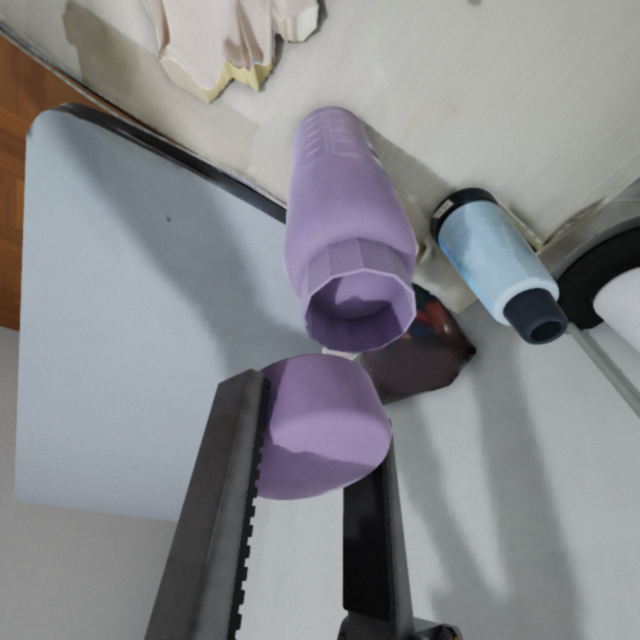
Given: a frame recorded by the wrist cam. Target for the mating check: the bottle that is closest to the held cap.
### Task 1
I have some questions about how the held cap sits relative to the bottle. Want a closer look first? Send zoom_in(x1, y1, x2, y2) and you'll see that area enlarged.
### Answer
zoom_in(140, 220, 460, 540)
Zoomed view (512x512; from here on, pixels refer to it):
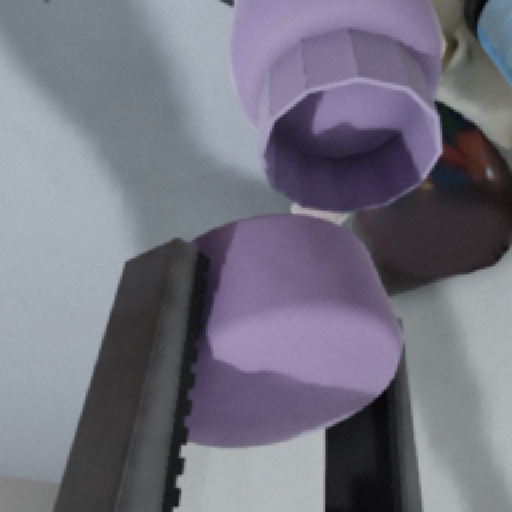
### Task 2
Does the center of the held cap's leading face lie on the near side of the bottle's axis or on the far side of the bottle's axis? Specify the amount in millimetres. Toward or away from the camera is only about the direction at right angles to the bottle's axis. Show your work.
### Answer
Leading end at (262, 289), bottle at (350, 154)
Gap along the axis ≈ 30.6 mm
Pushed straight on, it lands at (262, 198)
Its miss has a component of 37.7 px to the far side
Scale that way ≈ 2.48 px/mm
Offset = 37.7 / 2.48 = 15.2 mm
Final answer: 15.2 mm to the far side
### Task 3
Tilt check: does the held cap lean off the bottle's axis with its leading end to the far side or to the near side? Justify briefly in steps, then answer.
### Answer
Leading end at (262, 289)
20 mm back along its center line: (278, 364)
If it were straight, that would be at (261, 368)
The difference has a component of 1.2 px to the near side
At about 2.05 px/mm, that's 1.2 / 2.05 = 0.6 mm
Its tail end leans asin(0.6 / 20) = 2° that way, so its leading end points to the far side
Final answer: Far side
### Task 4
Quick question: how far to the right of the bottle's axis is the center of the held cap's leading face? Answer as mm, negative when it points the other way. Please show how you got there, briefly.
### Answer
Leading end at (262, 289), bottle at (350, 154)
Gap along the axis ≈ 30.6 mm
Pushed straight on, it lands at (262, 198)
Its miss has a component of 90.8 px left
Scale that way ≈ 3.56 px/mm
Offset = 90.8 / 3.56 = 25.5 mm
Final answer: -25.5
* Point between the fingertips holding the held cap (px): (279, 279)
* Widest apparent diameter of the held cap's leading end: 227 px
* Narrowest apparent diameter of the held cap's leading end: 132 px
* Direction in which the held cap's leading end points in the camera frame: [-0.22, -0.64, 0.73]
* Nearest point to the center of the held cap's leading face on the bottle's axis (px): (366, 245)
